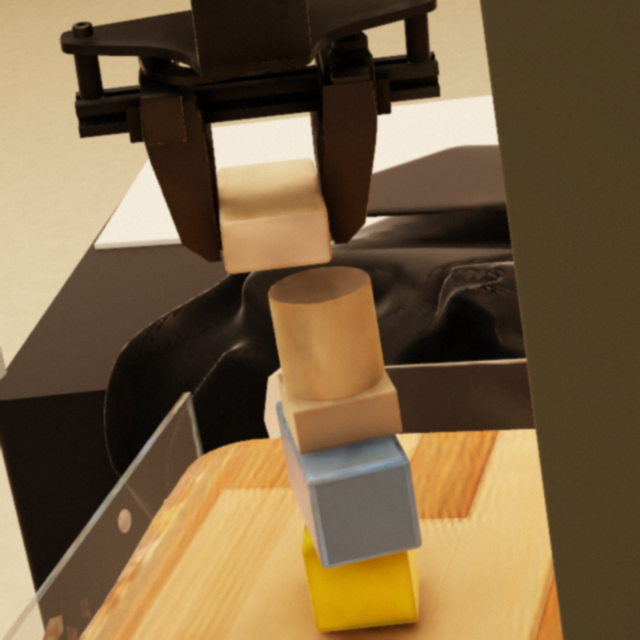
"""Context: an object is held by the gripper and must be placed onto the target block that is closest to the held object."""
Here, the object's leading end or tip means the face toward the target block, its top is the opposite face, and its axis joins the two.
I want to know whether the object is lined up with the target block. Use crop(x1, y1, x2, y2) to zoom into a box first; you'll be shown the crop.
crop(120, 60, 430, 370)
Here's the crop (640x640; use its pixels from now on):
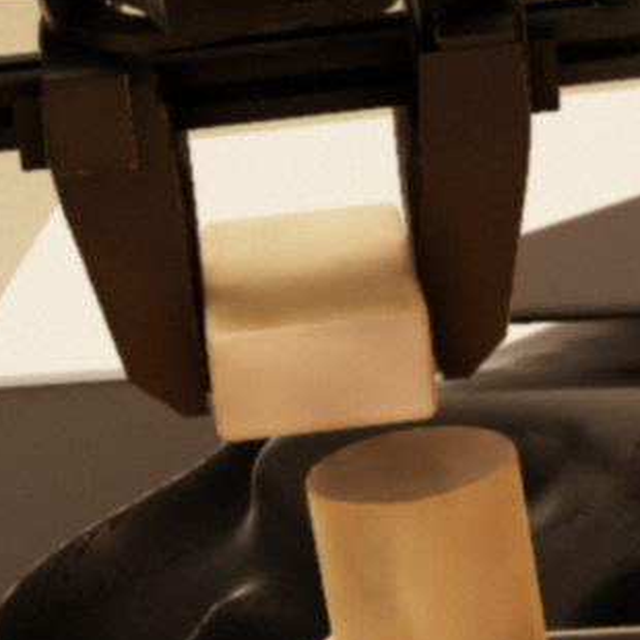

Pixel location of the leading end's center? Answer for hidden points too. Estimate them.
(319,371)

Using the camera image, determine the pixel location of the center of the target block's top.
(410,463)

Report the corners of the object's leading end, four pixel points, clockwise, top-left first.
(211,326), (409,303), (439,420), (219,446)

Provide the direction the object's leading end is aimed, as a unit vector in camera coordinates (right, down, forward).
[0.10, 0.95, 0.31]

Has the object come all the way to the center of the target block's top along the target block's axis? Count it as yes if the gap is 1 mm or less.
No

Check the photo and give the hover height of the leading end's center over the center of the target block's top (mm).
12.1 mm

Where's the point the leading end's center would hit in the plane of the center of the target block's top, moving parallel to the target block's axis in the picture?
(333,452)

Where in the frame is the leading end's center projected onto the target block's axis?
(396,380)

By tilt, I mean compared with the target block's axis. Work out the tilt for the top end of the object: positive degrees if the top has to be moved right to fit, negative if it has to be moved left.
-3°

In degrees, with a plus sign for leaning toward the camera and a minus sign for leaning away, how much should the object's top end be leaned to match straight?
+3°

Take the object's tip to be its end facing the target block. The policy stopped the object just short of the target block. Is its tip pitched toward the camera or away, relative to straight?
Its tip is pitched toward the camera.

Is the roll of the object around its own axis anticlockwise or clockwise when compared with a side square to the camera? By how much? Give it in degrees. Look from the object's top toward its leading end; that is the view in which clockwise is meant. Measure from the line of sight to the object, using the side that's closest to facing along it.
Anticlockwise, 1°

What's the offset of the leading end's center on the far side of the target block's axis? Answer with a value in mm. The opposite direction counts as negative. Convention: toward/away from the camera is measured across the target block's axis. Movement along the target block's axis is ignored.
9.8

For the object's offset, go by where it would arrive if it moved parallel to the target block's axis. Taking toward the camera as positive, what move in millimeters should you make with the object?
9.8 mm
